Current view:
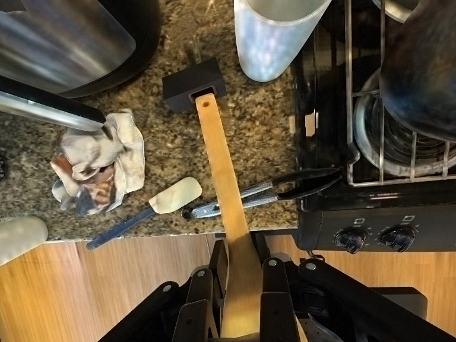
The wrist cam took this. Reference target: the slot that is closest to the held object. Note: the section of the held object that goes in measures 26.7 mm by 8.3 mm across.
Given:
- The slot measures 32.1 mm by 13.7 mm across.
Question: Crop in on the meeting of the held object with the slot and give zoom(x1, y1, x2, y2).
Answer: zoom(150, 70, 250, 170)
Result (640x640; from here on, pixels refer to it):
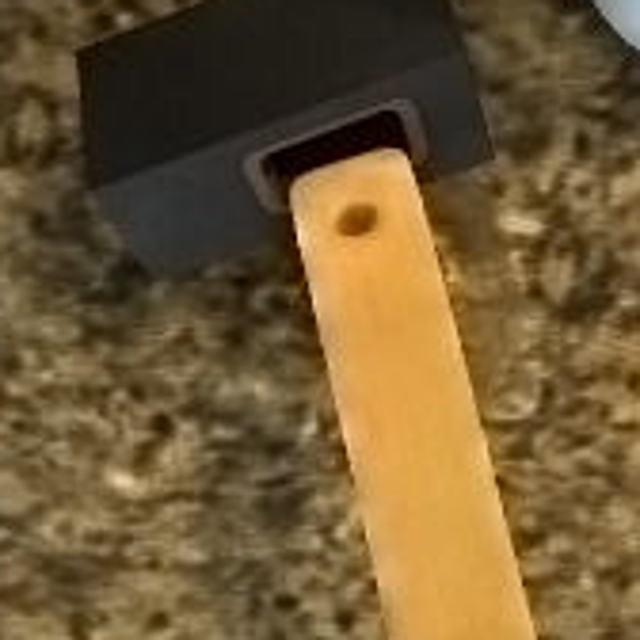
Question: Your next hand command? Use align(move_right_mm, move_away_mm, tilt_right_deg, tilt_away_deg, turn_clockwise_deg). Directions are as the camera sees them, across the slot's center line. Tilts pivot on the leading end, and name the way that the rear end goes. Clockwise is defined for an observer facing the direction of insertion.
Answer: align(-1.7, -0.3, 0, -1, -2)
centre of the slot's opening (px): [337, 159]
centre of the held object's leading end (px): [348, 171]
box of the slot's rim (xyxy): [255, 105, 416, 209]
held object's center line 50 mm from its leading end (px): [391, 348]
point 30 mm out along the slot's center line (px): [361, 256]
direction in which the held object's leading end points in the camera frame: [-0.23, -0.88, 0.41]
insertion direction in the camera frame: [-0.23, -0.87, 0.43]
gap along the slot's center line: 4.2 mm
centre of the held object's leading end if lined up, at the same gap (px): [340, 172]
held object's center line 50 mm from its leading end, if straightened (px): [391, 344]
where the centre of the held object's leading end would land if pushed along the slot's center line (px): [345, 158]
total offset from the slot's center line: 1.7 mm
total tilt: 1 deg
